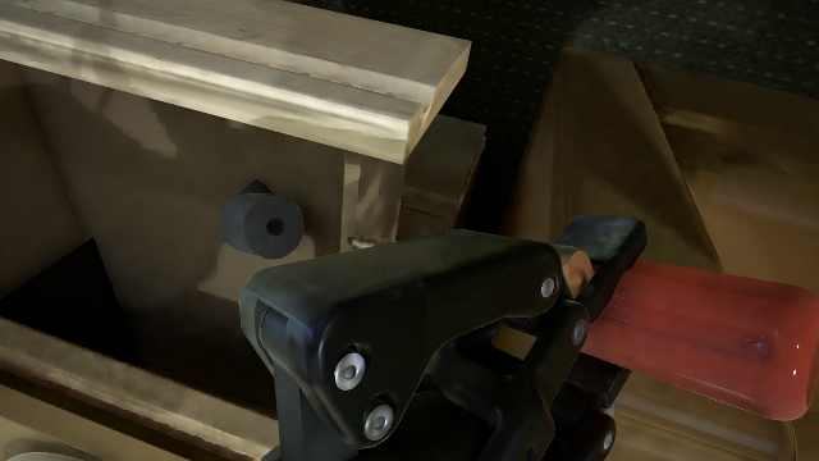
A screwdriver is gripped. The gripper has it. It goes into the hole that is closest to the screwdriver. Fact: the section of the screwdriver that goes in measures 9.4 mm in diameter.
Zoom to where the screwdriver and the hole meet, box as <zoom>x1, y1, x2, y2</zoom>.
<zoom>210, 150, 390, 330</zoom>
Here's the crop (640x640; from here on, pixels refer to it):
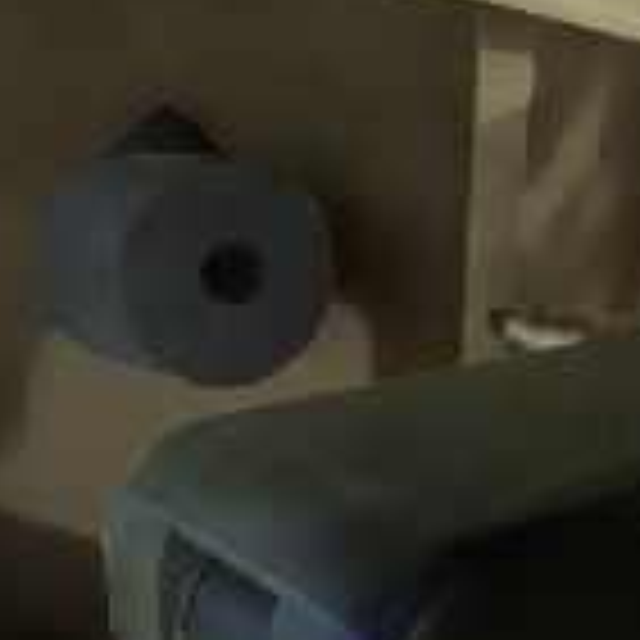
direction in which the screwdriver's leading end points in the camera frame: [-0.66, -0.13, 0.74]
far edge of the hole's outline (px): [261, 278]
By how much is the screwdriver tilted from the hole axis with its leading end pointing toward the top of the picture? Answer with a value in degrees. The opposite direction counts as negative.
2.8
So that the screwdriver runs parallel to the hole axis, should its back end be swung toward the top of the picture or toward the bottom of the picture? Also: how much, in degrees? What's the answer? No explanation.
2.8 deg up
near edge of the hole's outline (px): [201, 268]
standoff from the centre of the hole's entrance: 0.0961 m
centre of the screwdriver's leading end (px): [489, 316]
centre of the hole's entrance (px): [231, 273]
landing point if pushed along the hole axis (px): [204, 268]
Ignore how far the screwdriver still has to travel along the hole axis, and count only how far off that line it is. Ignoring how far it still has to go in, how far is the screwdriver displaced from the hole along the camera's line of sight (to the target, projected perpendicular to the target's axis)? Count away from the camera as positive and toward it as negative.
-5.7 mm
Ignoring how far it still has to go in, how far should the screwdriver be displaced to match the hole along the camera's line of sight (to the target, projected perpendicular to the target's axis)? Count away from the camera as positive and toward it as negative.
+5.7 mm
